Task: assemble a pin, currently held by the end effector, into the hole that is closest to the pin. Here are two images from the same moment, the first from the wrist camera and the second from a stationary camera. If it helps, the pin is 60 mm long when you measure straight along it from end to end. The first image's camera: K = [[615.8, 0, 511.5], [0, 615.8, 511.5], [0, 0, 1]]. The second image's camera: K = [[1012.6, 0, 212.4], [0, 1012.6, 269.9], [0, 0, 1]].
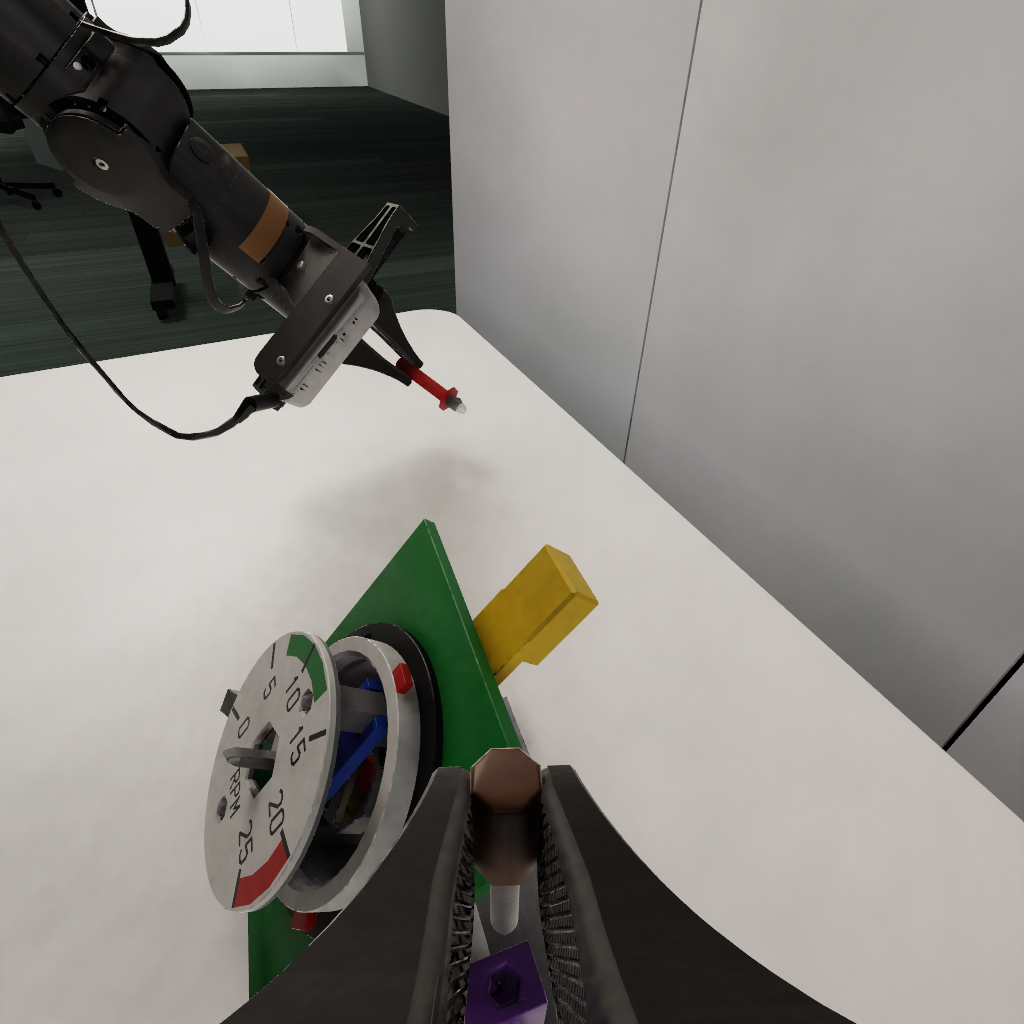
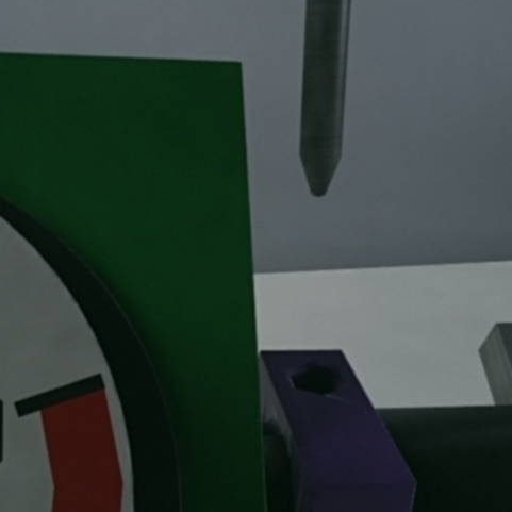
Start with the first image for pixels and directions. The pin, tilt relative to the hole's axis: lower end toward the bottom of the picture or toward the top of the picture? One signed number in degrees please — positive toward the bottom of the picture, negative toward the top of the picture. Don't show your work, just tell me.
4
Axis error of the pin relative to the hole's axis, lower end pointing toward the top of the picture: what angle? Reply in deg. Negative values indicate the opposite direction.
-4
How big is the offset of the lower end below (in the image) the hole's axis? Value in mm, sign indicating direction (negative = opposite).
-2.8
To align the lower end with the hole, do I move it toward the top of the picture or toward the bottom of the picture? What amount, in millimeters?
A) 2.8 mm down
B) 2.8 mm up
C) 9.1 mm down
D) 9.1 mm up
A
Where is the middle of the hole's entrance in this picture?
(502, 985)
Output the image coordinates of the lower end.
(504, 930)
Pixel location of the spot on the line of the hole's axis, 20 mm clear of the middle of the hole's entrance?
(502, 959)
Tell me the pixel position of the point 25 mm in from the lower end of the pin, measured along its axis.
(504, 876)
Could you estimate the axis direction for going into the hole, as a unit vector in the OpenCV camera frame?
[-0.02, 0.78, 0.63]
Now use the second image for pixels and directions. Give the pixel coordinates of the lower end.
(318, 195)
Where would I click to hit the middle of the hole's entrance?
(315, 378)
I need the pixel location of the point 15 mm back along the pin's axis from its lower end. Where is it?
(323, 92)
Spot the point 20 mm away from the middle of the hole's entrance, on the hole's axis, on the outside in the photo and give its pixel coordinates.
(330, 259)
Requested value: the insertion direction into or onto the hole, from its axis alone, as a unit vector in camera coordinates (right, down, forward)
[-0.07, 0.92, 0.40]
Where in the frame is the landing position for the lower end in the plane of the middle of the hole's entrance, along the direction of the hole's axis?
(297, 374)
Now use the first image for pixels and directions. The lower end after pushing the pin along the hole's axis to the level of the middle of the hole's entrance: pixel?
(503, 971)
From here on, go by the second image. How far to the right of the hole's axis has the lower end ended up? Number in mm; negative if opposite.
-2.8
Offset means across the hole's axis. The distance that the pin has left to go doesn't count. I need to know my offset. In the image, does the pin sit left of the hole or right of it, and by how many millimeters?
Left of it, 2.8 mm
